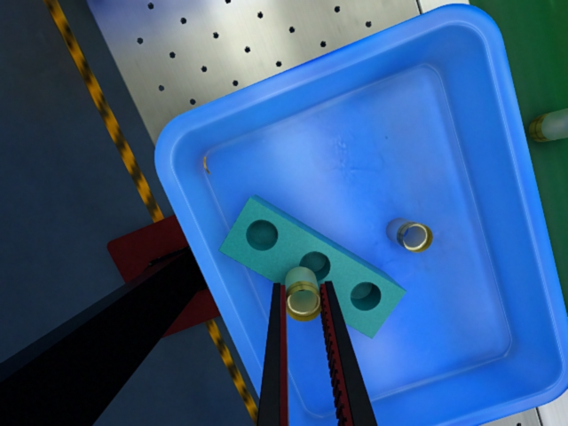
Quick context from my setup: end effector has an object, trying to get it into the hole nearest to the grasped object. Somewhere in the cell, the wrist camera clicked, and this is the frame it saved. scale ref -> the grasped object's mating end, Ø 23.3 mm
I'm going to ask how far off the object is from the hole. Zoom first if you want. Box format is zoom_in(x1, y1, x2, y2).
zoom_in(250, 230, 360, 340)
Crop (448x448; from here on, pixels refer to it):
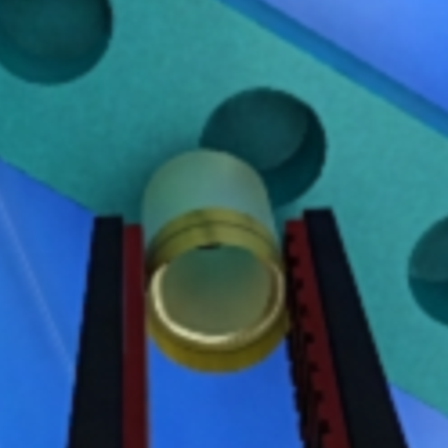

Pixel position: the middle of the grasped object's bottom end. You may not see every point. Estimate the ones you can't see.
(205, 205)

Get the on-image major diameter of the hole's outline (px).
128

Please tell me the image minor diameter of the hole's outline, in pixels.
121

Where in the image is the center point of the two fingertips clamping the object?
(214, 275)

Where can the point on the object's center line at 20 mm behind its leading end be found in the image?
(213, 270)

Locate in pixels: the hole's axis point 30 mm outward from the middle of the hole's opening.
(289, 221)

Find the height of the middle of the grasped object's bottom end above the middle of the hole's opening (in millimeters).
3

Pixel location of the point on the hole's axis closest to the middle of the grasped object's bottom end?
(265, 154)

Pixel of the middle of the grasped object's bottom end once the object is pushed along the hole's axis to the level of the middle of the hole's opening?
(204, 199)

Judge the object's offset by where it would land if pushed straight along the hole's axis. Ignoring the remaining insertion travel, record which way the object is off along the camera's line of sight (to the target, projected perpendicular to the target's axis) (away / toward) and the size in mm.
Away, 7 mm

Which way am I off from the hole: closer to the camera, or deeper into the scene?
Deeper into the scene.

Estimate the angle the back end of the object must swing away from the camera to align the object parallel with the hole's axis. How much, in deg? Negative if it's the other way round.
-6

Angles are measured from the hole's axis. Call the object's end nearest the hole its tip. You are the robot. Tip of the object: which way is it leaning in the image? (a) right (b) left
a

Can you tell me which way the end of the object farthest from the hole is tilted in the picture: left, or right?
Left
